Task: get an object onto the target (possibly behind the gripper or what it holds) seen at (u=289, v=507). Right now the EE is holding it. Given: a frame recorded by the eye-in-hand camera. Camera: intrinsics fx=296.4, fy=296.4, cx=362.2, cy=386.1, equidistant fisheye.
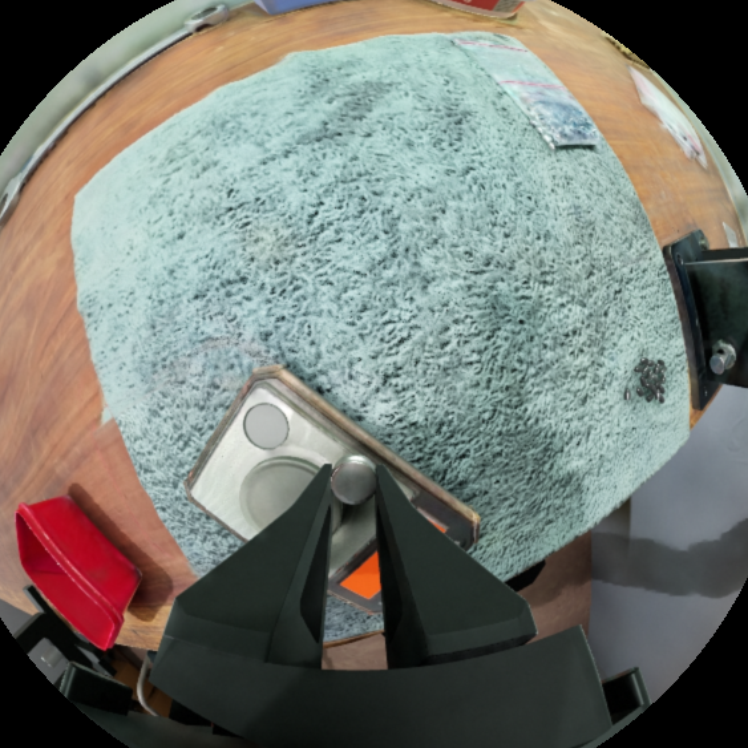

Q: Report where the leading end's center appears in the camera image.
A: (354, 474)
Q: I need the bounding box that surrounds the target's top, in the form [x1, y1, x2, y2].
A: [239, 459, 341, 549]
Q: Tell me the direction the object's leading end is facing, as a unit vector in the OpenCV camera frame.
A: [-0.01, -0.04, 1.00]
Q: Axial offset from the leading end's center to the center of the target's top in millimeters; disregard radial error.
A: 3.6 mm
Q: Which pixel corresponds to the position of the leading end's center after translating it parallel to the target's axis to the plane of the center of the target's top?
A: (354, 470)
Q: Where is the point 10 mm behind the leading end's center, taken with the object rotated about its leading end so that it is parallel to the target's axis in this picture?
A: (353, 485)
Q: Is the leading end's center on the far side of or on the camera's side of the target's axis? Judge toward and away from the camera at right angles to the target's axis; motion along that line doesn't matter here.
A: camera's side
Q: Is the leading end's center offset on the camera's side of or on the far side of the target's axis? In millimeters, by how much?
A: camera's side, 25.5 mm
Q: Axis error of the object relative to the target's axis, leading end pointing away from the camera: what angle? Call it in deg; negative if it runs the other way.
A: 4
